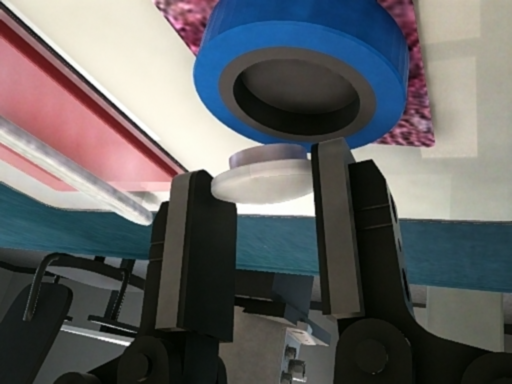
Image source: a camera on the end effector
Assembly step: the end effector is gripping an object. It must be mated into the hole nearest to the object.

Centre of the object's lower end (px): (267, 156)
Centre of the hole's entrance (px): (295, 101)
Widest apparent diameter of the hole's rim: 128 px
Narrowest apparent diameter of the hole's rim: 75 px
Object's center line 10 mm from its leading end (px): (272, 195)
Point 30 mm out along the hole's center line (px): (272, 218)
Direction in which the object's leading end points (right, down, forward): [-0.12, -0.97, 0.20]
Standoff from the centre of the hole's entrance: 11.3 mm
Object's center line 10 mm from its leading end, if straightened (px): (259, 192)

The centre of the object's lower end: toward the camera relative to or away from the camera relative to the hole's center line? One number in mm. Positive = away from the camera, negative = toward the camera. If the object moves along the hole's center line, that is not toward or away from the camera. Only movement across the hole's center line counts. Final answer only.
8.3

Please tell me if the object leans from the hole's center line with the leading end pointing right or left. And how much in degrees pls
Left, 18 degrees

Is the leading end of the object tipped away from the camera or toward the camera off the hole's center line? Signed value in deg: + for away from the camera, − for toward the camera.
-11

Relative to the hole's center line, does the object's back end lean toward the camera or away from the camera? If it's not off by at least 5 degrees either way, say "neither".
Away
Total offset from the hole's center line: 9.2 mm
